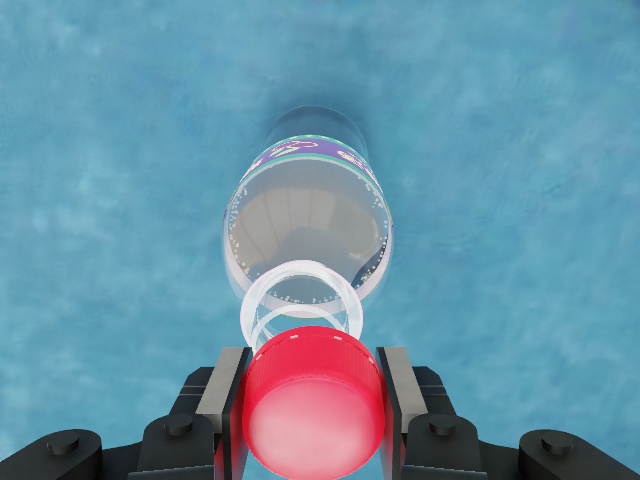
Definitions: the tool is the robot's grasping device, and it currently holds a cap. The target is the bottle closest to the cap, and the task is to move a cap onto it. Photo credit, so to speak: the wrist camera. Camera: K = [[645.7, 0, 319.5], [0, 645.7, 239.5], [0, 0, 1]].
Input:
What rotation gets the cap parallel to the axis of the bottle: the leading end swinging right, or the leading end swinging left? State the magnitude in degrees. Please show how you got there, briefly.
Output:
Leading end at [313, 382]
10 mm back along its center line: [313, 410]
If it were straight, that would be at [312, 407]
The difference has a component of 1.2 px right
At about 4.64 px/mm, that's 1.2 / 4.64 = 0.3 mm
Its rear end leans asin(0.3 / 10) = 2° that way, so its leading end points left
Answer: 2° right
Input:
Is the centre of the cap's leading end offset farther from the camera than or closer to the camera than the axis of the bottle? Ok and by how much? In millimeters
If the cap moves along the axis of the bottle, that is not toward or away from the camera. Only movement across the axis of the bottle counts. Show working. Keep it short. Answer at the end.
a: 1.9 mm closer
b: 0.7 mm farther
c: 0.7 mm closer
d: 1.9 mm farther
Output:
Leading end at [313, 382], bottle at [299, 350]
Gap along the axis ≈ 11.2 mm
Pushed straight on, it lands at [314, 358]
Its miss has a component of 6.9 px farther from the camera
Scale that way ≈ 3.6 px/mm
Offset = 6.9 / 3.6 = 1.9 mm
Answer: d
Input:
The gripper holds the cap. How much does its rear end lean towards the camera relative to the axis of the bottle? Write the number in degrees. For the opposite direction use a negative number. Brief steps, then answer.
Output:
Leading end at [313, 382]
10 mm back along its center line: [313, 410]
If it were straight, that would be at [312, 407]
The difference has a component of 2.8 px farther from the camera
At about 3.97 px/mm, that's 2.8 / 3.97 = 0.7 mm
Its rear end leans asin(0.7 / 10) = 4° that way, so its leading end points closer to the camera
Answer: -4
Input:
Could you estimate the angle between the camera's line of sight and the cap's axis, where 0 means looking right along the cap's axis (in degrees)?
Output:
36
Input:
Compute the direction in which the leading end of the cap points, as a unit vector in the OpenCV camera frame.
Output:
[-0.01, -0.40, 0.92]
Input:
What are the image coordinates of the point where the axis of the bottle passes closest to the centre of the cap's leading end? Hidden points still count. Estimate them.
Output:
[297, 374]
